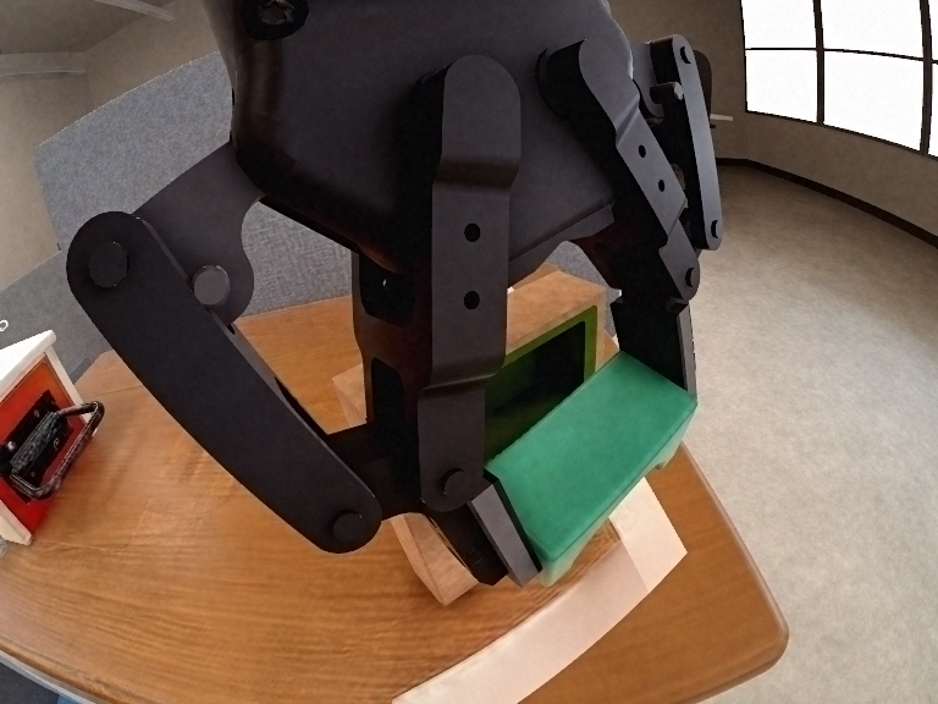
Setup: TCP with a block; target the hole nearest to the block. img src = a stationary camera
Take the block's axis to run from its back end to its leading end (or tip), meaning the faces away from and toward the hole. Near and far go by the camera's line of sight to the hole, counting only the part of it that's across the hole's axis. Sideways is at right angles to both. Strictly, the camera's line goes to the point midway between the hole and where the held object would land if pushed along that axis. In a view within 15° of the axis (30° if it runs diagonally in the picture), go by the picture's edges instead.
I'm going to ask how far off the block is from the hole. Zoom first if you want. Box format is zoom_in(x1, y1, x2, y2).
zoom_in(360, 210, 740, 590)
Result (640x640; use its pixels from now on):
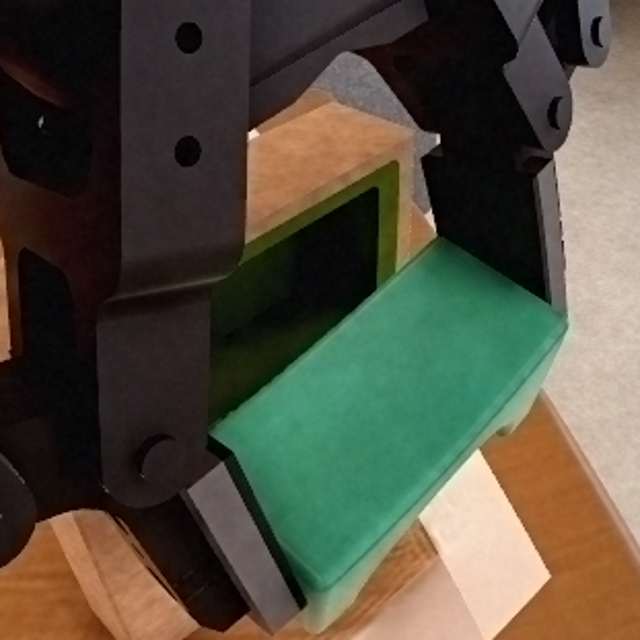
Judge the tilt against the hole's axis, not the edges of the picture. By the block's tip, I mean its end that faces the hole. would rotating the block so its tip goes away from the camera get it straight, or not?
yes
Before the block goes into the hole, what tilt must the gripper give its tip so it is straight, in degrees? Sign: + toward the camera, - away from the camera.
-9°
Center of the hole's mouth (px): [269, 321]
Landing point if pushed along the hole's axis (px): [263, 341]
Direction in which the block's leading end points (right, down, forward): [-0.64, -0.50, 0.59]
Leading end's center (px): [321, 380]
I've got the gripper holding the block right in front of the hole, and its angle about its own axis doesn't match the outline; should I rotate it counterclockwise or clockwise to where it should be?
Rotate it 9° clockwise.
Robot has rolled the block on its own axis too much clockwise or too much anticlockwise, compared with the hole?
anticlockwise
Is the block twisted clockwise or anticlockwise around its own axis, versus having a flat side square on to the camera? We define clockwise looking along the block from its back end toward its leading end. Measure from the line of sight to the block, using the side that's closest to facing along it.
Clockwise
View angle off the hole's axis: 54°
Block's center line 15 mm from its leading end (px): [386, 433]
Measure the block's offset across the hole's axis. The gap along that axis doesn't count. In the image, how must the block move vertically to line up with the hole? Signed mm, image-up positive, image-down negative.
+4 mm
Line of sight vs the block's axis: 69°
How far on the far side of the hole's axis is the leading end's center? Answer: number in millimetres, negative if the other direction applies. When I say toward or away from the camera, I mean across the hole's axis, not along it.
+2
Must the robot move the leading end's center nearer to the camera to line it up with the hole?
Yes
